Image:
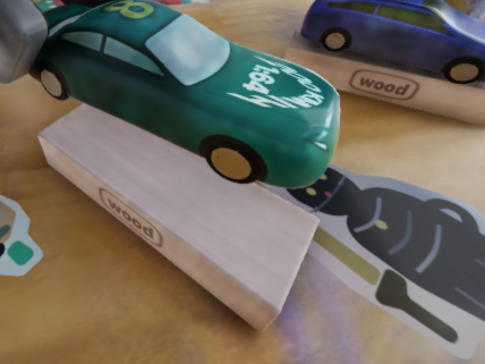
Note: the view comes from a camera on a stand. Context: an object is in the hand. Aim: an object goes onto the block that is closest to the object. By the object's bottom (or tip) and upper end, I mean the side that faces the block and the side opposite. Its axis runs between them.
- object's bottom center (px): (157, 101)
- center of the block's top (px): (158, 169)
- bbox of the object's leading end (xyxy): [47, 55, 300, 189]
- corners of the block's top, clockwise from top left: (34, 133), (94, 93), (321, 217), (279, 315)
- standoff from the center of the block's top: 18.6 mm
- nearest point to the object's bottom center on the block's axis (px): (158, 117)
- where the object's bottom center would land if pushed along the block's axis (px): (157, 153)
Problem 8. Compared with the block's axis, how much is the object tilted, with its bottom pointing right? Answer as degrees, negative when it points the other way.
-1
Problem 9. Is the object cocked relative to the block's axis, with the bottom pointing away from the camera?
no
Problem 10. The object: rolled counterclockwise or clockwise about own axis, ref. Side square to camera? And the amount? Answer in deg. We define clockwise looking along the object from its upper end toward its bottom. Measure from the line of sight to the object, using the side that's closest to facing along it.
clockwise, 31°
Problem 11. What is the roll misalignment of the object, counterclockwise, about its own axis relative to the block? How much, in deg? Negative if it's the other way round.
6
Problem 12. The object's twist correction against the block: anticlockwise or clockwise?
The twist correction is clockwise.
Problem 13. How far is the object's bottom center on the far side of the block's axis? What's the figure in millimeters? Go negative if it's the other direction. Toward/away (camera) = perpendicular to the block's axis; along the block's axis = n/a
5.5
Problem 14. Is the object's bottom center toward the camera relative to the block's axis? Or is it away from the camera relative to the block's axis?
away
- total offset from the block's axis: 5.5 mm
